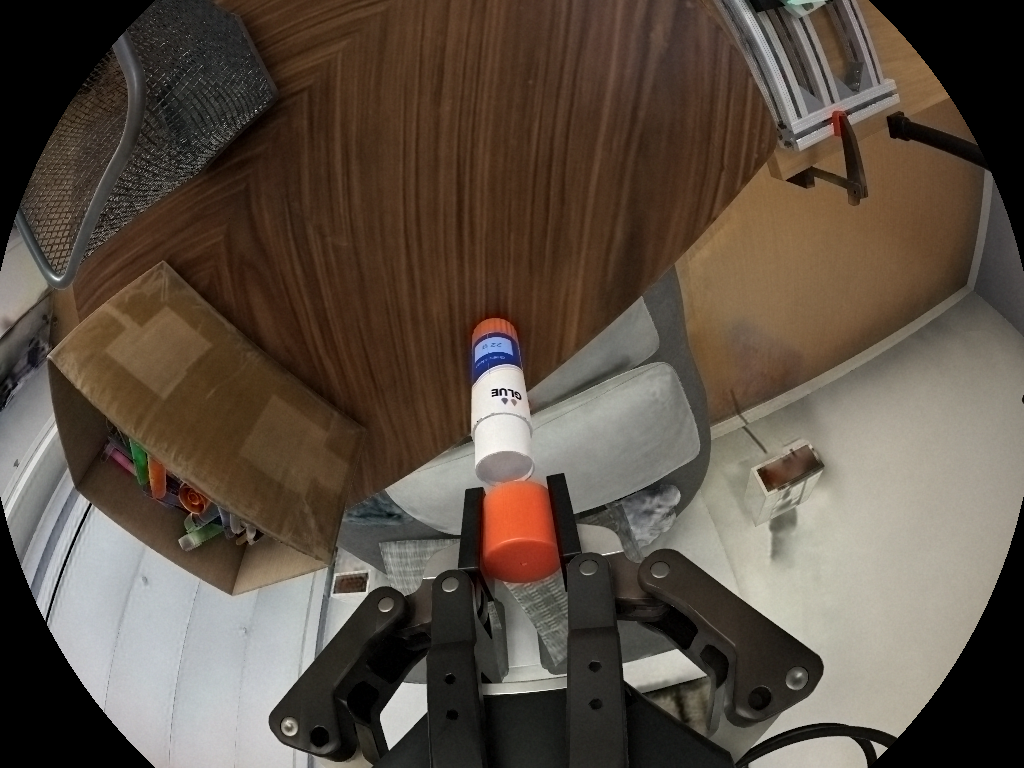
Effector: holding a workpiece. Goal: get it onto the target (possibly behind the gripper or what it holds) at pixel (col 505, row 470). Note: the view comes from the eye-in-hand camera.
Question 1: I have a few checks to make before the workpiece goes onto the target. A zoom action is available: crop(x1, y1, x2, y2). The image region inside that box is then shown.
crop(400, 410, 610, 620)
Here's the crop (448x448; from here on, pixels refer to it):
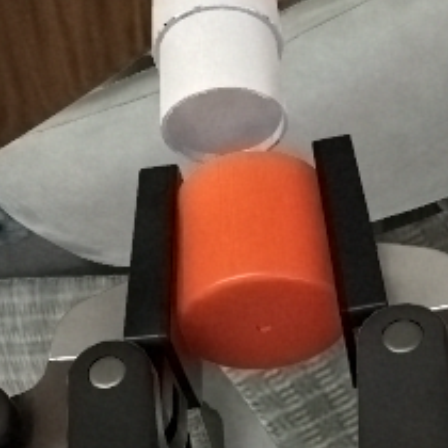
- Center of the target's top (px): (224, 128)
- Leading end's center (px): (252, 205)
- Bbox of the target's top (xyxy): [160, 87, 288, 165]
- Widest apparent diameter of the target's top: 128 px
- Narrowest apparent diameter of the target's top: 77 px
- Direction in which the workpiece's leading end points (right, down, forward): [-0.05, -0.46, 0.89]
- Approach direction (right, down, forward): [-0.08, -0.62, 0.78]
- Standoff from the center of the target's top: 0.0146 m
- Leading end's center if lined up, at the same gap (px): (230, 195)
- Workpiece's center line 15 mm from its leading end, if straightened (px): (261, 282)
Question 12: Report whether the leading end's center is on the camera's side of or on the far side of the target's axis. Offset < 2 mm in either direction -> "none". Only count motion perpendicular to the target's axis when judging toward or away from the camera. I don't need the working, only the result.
Far side
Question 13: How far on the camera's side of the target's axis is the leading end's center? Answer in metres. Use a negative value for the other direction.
-0.0037
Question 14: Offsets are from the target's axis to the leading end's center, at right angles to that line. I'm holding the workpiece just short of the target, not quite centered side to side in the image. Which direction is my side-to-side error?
Rightward.
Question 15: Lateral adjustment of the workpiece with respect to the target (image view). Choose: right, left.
Left
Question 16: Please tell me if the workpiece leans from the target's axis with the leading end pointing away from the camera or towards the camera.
Away
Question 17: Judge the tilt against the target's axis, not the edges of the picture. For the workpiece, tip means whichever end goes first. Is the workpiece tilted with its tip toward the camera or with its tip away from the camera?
It's tilted 11.3° with its tip away from the camera.
